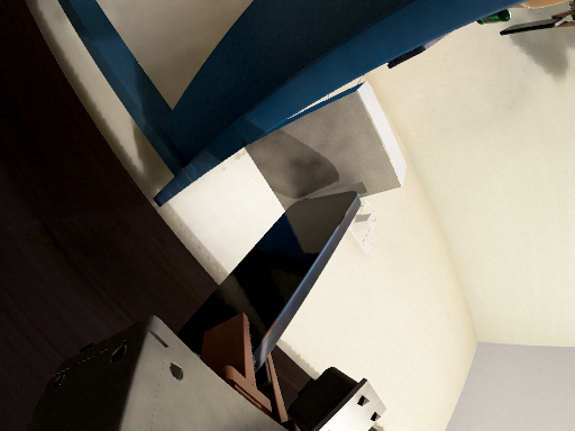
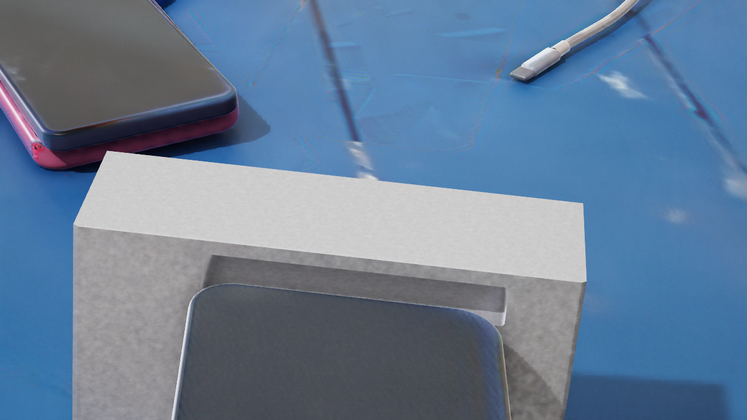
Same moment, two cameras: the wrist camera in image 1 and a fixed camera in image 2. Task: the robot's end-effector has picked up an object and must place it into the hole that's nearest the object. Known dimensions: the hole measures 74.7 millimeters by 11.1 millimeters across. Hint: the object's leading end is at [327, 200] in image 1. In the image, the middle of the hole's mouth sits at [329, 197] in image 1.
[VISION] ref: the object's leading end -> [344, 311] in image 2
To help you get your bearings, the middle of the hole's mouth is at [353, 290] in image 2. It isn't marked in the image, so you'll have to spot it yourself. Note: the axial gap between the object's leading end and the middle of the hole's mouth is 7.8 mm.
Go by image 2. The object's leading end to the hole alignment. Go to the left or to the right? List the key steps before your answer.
Leading end at [344, 311], hole at [353, 290]
Gap along the axis ≈ 7.8 mm
Pushed straight in, it lands at [347, 294]
Its miss has a component of 5.4 px to the left
Scale that way ≈ 4.11 px/mm
Offset = 5.4 / 4.11 = 1.3 mm
=> right
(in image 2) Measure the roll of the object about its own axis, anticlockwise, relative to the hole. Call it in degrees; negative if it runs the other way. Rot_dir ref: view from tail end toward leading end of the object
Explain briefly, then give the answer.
Across its leading end, its midline runs from [214, 296] to [473, 326]
Matched to the hole, that would run from [213, 303] to [474, 320]
So it's rolled about 3° clockwise
=> -3
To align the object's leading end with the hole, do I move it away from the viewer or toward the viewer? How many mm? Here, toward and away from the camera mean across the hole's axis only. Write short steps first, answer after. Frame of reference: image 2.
Image 2: leading end at [344, 311], hole at [353, 290]
Image 1: leading end at [327, 200], hole at [329, 197]
Let g be the gap along the axis, d the offset away from image 2's camera, and s the offset to the right in image 2
s ≈ -1.3 mm
In image 2 it looks 5.4 mm out along the axis: 0.52 g + 0.85 d = 5.4
In image 1 it looks 3.2 mm out along the axis: 0.62 g - 0.51 d + 0.59 s = 3.2
Solving: g = 7.7 mm, d = 1.6 mm
=> toward, 1.6 mm
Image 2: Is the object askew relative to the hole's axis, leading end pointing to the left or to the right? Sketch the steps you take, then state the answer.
Leading end at [344, 311]
30 mm back along its center line: [343, 385]
If it were straight, that would be at [332, 381]
The difference has a component of 11.7 px to the right
At about 4.43 px/mm, that's 11.7 / 4.43 = 2.6 mm
Its tail end leans asin(2.6 / 30) = 5° that way, so its leading end points to the left
=> left
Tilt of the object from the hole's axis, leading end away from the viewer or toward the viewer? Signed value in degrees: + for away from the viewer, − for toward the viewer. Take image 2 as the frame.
-1
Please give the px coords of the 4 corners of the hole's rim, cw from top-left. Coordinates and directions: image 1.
[295, 201], [362, 181], [367, 192], [300, 210]
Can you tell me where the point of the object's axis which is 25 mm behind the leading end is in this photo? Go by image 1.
[315, 216]
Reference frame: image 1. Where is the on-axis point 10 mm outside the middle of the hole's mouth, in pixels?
[325, 203]
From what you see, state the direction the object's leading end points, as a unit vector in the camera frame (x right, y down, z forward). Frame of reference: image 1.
[0.50, -0.57, 0.65]
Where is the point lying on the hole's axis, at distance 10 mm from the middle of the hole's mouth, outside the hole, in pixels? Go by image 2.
[350, 311]
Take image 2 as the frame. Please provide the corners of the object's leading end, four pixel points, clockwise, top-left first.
[216, 278], [476, 308], [469, 343], [212, 314]
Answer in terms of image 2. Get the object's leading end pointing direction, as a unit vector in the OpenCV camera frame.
[0.00, -0.51, 0.86]
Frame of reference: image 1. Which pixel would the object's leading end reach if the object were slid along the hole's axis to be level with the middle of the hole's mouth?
[329, 195]
